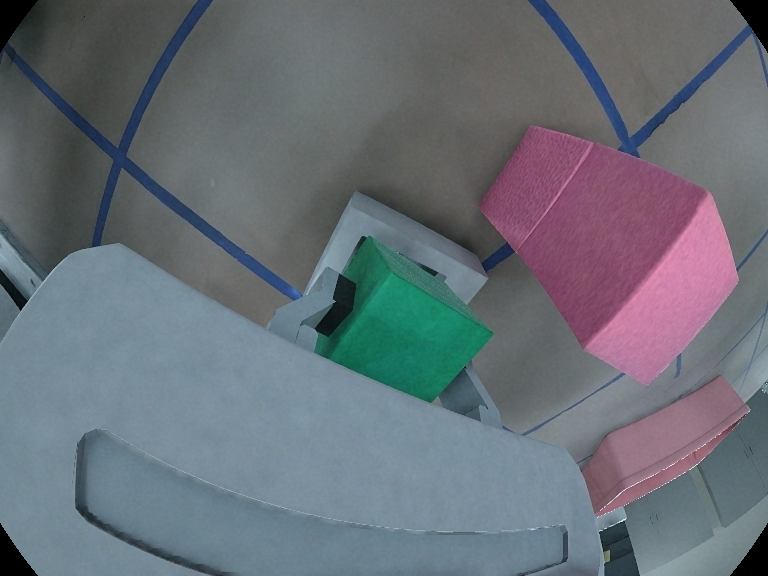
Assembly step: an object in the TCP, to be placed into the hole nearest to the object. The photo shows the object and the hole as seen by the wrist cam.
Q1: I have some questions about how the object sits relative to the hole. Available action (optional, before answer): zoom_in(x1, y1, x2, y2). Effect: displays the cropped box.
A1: zoom_in(230, 130, 540, 440)
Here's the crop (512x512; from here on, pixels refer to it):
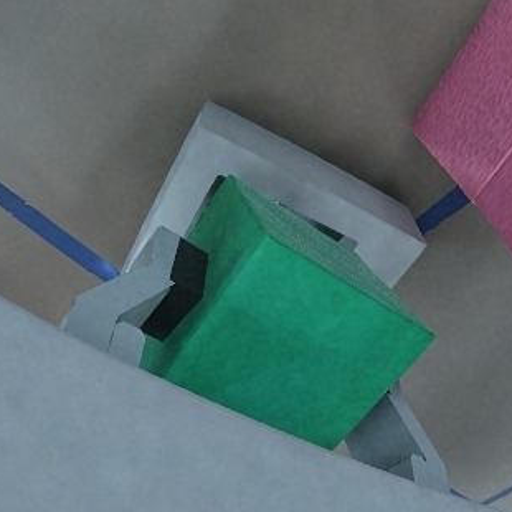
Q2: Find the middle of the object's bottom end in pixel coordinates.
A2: (247, 286)
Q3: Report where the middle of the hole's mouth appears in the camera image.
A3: (249, 273)
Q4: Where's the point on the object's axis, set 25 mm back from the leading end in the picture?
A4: (260, 328)
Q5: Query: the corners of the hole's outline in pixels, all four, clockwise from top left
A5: (218, 173), (359, 242), (274, 351), (148, 300)
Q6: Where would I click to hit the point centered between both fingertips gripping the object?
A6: (270, 308)
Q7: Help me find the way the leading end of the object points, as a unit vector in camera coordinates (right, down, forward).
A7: [-0.15, -0.37, 0.92]
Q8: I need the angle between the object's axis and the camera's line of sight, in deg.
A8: 26
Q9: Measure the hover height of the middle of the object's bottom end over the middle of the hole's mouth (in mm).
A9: 21
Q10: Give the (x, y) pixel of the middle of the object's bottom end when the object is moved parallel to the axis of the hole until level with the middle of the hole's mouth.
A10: (248, 248)
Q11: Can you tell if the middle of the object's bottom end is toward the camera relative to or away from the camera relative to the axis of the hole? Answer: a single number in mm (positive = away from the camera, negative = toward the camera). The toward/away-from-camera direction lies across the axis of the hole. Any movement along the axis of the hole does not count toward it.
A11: -10
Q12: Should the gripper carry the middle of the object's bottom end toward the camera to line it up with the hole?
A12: no
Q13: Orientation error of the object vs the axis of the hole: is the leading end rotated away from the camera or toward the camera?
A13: away
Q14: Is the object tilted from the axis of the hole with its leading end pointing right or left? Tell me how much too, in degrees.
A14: 8° left
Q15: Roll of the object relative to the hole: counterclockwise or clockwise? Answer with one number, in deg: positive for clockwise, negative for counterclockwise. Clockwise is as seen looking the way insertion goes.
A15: 7
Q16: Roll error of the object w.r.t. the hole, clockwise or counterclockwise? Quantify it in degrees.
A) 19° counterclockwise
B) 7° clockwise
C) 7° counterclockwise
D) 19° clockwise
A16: B
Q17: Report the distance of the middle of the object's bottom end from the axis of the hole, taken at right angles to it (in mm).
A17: 10
